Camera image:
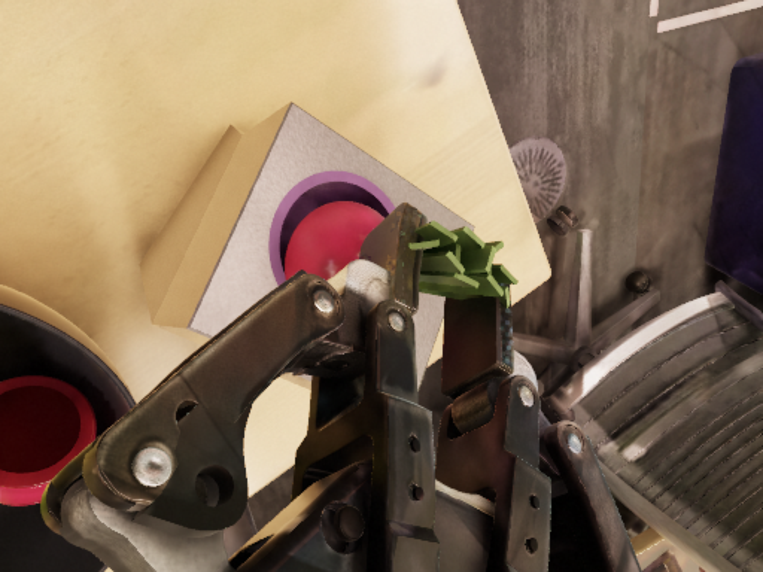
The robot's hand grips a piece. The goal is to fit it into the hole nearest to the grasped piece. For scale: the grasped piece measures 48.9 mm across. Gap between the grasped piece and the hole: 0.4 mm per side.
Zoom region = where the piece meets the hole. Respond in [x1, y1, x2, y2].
[210, 80, 630, 500]
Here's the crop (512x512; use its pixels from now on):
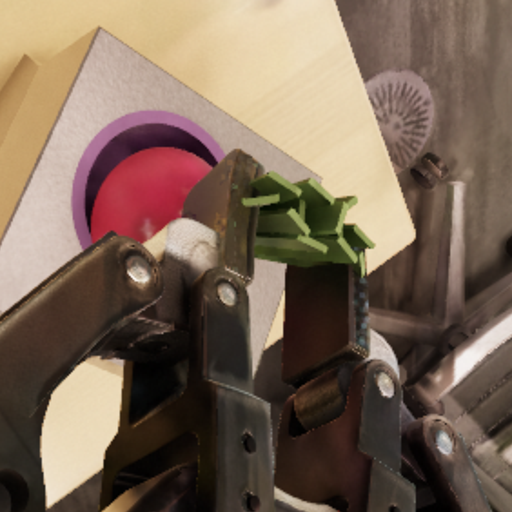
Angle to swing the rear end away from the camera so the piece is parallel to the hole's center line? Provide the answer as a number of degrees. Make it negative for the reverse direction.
2
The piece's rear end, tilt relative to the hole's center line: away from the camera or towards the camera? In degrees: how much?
towards, 2°
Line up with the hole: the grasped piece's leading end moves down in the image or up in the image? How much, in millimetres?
up, 7.1 mm
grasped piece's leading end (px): [166, 229]
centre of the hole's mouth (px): [162, 206]
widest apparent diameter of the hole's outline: 166 px
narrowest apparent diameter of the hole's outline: 145 px
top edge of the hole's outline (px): [150, 122]
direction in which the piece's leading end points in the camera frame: [-0.51, 0.01, 0.86]
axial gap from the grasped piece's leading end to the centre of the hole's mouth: 0.9 mm
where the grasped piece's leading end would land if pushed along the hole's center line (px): [165, 229]
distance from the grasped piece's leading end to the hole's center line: 7.1 mm
